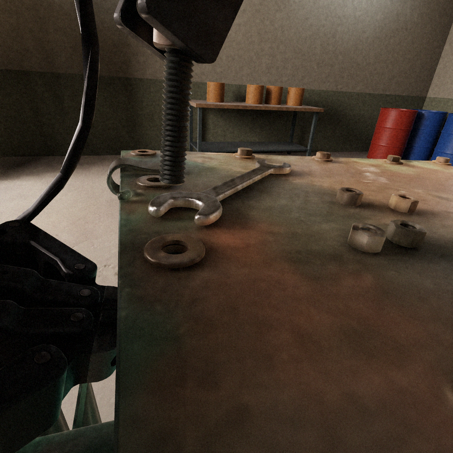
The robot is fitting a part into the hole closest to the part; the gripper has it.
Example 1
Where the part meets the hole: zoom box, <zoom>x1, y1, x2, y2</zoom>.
<zoom>80, 90, 300, 310</zoom>
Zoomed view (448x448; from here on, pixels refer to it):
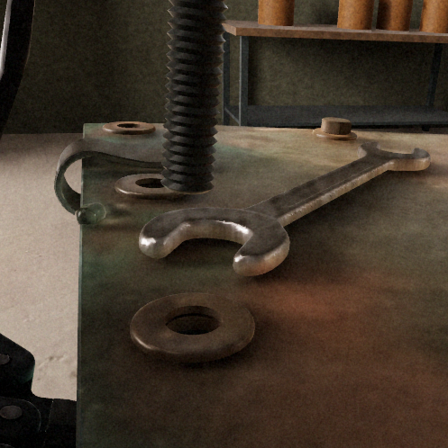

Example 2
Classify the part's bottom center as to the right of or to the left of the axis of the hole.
Left

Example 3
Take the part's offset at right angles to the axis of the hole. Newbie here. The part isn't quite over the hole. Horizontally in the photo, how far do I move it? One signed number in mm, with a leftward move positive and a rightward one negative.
-1.6 mm

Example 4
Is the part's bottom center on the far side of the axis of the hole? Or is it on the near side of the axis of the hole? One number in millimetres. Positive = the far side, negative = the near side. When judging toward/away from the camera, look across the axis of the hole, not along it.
-0.4

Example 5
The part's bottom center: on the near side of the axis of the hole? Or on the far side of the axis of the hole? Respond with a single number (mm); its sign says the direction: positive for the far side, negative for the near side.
-0.4

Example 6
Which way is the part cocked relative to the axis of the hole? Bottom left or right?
Left
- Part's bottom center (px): [187, 188]
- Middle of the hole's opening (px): [193, 320]
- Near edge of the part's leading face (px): [186, 195]
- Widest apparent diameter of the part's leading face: 54 px
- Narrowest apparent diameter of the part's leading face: 14 px
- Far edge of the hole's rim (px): [193, 306]
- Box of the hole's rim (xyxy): [164, 306, 222, 335]
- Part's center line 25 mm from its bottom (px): [196, 33]
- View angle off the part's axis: 74°
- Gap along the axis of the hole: 26.8 mm
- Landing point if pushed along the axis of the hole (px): [185, 321]
